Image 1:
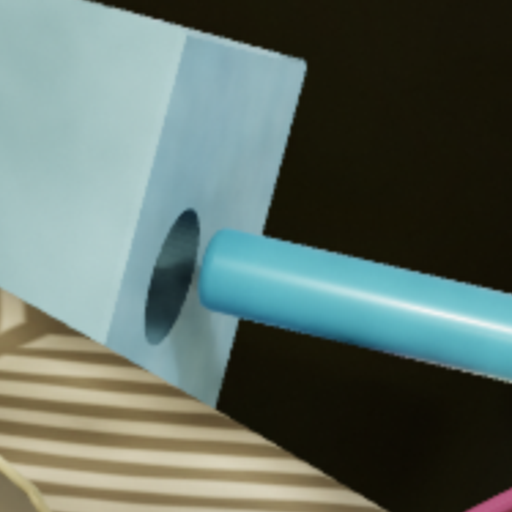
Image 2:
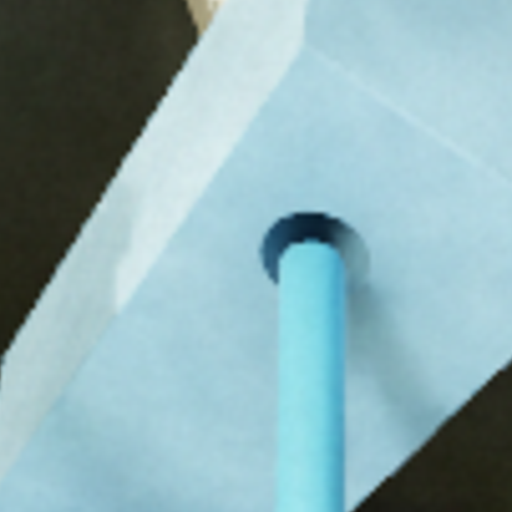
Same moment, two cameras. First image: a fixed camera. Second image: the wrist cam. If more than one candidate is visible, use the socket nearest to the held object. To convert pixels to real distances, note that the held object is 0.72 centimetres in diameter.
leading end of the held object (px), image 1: (206, 266)
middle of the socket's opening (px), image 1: (172, 277)
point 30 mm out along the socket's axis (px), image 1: (505, 374)
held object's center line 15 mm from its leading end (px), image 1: (377, 306)
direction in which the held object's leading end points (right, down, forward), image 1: [-0.97, -0.23, 0.08]
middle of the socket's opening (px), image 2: (315, 258)
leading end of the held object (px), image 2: (312, 263)
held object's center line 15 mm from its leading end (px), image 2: (311, 375)
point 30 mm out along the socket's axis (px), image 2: (288, 482)
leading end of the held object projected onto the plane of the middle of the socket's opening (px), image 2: (315, 242)
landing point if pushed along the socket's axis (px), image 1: (173, 257)
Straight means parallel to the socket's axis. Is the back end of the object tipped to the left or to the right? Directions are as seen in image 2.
right
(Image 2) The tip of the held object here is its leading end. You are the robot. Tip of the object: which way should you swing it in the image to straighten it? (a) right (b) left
a
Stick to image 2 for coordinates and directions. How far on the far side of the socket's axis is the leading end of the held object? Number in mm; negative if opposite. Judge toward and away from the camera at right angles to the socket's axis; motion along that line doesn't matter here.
-2.1
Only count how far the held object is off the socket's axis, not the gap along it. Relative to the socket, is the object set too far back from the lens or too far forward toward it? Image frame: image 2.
Too far forward toward the lens, 2.1 mm.
